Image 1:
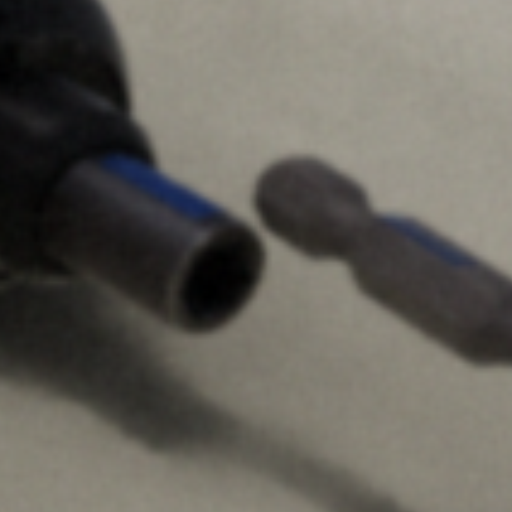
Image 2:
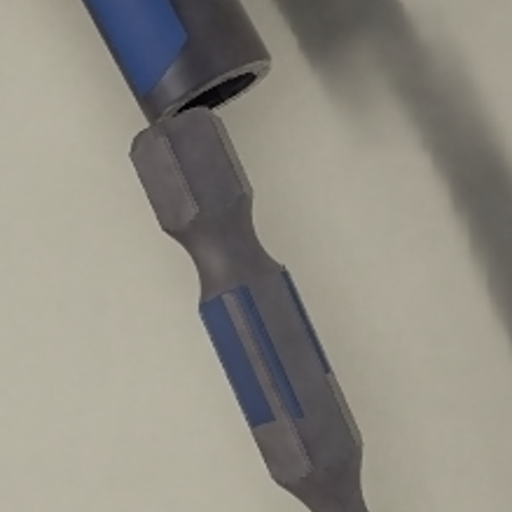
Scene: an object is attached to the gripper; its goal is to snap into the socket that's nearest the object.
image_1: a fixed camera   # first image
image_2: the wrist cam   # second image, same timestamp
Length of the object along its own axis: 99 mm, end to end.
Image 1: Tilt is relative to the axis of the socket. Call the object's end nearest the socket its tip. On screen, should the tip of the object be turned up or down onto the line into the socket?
down

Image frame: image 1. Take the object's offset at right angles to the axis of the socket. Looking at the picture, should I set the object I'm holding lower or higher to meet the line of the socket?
lower

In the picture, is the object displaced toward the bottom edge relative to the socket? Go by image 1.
No

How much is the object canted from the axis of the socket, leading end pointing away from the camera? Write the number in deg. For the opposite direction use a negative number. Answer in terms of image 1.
5
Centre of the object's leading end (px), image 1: (281, 186)
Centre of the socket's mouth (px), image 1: (219, 280)
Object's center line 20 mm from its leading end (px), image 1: (450, 295)
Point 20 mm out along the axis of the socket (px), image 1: (403, 388)
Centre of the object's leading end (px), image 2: (169, 121)
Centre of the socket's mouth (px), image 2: (214, 97)
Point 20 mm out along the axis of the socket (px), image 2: (345, 334)
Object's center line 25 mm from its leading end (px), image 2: (316, 455)
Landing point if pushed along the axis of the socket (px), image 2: (157, 101)
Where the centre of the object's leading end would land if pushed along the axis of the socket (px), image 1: (267, 178)

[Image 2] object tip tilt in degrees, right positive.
5
